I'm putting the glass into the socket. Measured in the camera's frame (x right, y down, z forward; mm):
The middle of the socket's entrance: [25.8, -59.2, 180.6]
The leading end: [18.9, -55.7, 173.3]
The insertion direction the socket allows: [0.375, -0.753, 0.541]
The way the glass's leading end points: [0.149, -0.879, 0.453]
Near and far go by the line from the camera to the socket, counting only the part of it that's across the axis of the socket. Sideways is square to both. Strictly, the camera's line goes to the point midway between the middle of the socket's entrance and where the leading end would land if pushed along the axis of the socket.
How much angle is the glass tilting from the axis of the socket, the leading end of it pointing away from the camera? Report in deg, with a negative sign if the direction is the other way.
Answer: -4
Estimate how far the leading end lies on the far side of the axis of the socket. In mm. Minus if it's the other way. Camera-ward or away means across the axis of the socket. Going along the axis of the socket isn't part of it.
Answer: -2.5
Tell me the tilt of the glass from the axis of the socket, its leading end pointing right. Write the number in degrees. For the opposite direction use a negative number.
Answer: -15
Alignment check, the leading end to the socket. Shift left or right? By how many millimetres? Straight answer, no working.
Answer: right, 4.8 mm
